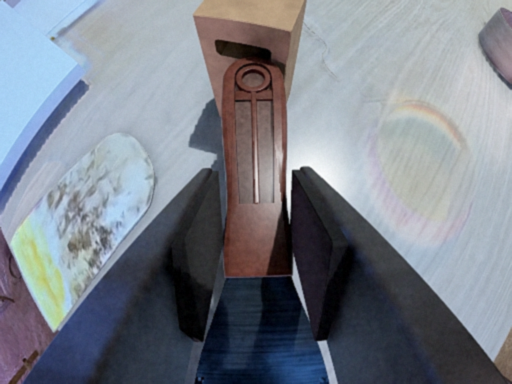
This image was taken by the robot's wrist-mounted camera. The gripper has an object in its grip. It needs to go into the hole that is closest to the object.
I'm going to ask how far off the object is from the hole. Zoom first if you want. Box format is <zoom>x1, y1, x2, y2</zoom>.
<zoom>90, 0, 390, 300</zoom>
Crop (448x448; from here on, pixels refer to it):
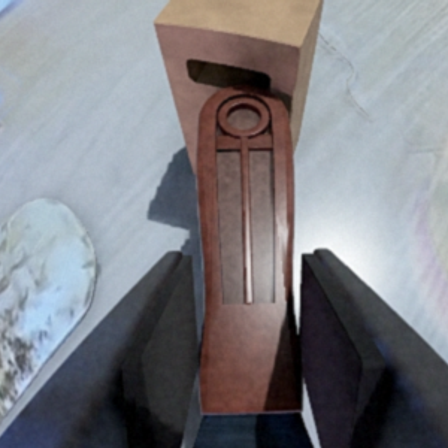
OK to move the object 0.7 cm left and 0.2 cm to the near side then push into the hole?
No. Tilt the object's tail end 18 degrees left and 7 degrees to the far side, pivoting on its leading end. Then make that move, and guide it straight in.
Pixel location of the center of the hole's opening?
(227, 77)
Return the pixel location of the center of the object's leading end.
(242, 92)
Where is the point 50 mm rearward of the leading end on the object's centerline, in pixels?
(246, 228)
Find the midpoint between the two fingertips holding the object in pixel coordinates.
(248, 307)
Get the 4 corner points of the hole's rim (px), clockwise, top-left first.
(184, 57), (271, 74), (269, 98), (189, 81)
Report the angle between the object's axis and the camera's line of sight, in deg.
47 degrees
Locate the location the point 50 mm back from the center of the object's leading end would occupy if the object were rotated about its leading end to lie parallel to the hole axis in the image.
(186, 221)
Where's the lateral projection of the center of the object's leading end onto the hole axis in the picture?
(226, 80)
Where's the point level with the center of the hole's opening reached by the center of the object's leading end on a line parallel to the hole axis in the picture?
(244, 89)
